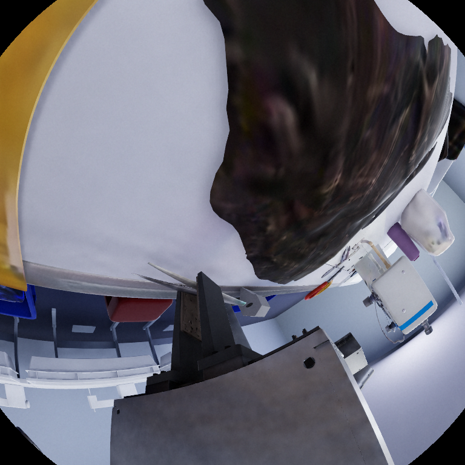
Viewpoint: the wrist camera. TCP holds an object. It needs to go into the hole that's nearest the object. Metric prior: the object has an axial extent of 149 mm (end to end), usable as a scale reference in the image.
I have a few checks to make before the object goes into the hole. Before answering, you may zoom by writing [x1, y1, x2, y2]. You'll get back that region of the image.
[190, 250, 290, 350]
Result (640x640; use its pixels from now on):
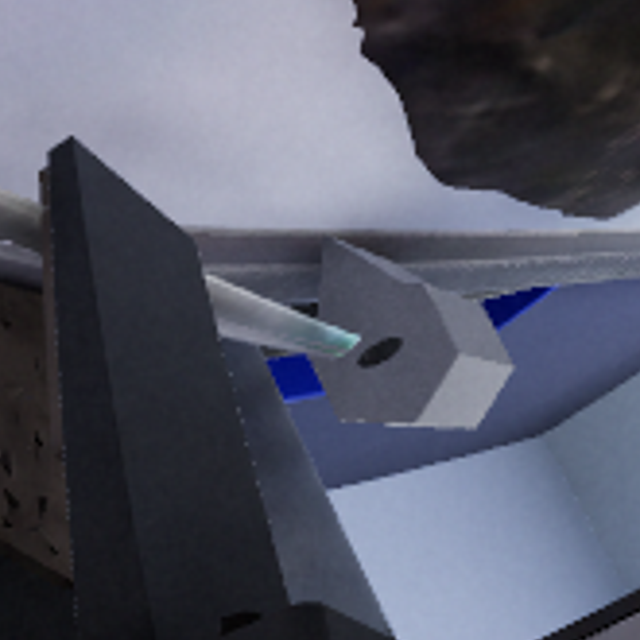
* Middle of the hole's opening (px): [380, 352]
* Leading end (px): [344, 347]
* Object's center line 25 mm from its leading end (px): [280, 329]
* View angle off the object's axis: 27 deg
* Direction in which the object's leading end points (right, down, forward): [0.48, 0.43, 0.77]
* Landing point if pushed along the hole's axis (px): [400, 359]

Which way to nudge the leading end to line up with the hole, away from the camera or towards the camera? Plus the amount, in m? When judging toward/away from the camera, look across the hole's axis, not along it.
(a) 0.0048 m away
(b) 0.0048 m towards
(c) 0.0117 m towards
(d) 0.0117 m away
a

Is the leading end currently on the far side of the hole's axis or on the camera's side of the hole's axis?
Camera's side

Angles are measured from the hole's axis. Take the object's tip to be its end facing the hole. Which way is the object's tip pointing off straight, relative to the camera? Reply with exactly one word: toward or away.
toward

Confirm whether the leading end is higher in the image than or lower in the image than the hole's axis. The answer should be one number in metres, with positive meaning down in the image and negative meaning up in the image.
0.0006

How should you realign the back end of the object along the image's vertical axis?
Tilt it down
